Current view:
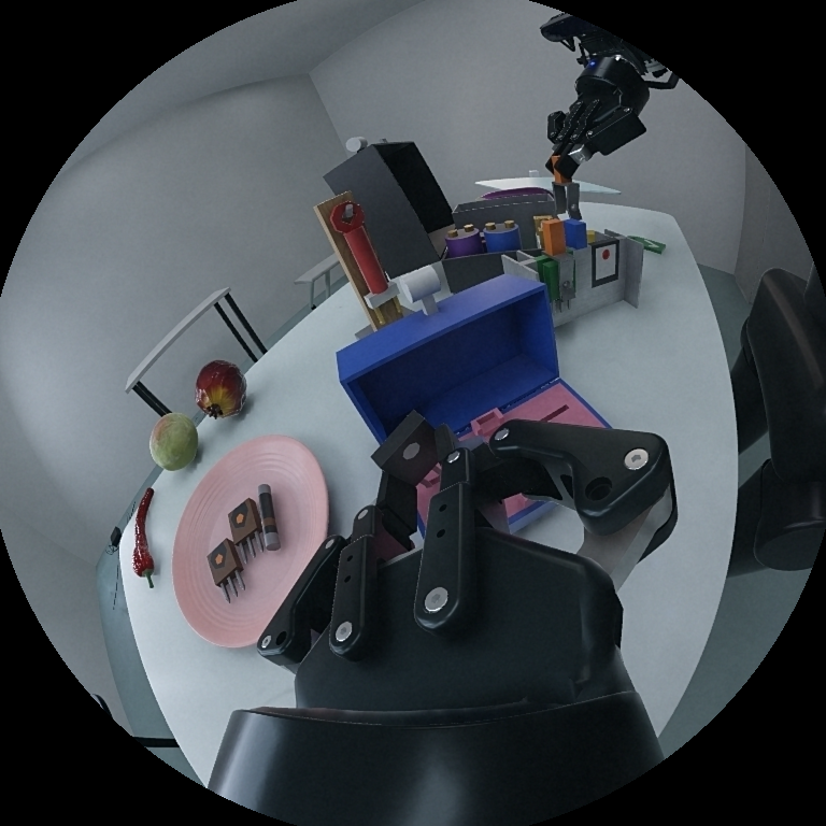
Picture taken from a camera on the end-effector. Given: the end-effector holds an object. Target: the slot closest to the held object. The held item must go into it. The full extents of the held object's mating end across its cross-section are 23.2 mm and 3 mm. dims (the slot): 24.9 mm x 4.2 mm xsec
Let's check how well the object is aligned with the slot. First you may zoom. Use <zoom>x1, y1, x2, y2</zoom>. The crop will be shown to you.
<zoom>350, 380, 500, 530</zoom>
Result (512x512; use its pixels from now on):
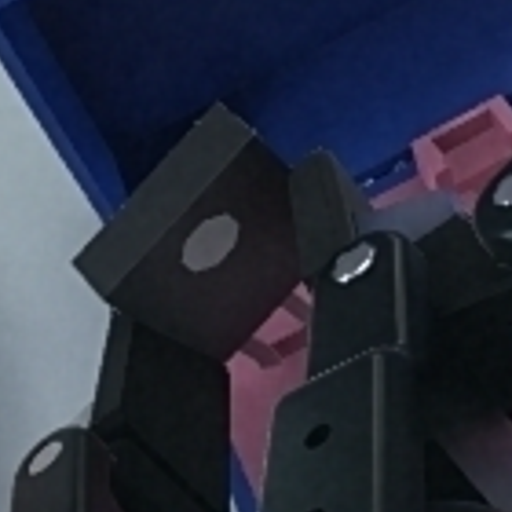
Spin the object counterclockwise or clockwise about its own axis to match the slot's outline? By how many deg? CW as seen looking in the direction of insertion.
clockwise, 16.1 deg
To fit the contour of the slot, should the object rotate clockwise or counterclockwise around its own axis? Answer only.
clockwise
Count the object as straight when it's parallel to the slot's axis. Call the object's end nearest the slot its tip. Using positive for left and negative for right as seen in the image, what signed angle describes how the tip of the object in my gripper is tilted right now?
-12.2°
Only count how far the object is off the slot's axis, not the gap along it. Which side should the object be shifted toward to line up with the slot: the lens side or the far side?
the far side
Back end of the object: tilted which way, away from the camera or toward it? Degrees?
Toward the camera, 4.6°
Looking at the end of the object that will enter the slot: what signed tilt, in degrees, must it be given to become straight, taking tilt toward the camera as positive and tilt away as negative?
4.6°
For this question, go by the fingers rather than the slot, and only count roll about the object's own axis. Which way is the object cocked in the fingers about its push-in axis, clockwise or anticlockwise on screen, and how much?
anticlockwise, 18.0°
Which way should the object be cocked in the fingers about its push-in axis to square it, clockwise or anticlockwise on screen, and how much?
clockwise, 18.0°
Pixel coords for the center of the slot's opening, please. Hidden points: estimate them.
(316, 331)
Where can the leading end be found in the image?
(316, 321)
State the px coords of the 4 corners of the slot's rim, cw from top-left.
(250, 353), (372, 290), (381, 308), (259, 371)
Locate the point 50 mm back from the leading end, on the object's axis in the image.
(174, 211)
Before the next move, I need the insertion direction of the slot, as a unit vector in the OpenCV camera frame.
[0.31, 0.63, 0.71]
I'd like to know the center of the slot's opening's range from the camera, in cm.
18.4 cm
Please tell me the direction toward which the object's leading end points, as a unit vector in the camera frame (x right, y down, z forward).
[0.47, 0.47, 0.75]
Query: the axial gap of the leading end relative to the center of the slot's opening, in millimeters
5 mm
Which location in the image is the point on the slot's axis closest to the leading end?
(309, 317)
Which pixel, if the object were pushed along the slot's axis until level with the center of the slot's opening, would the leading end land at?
(323, 335)
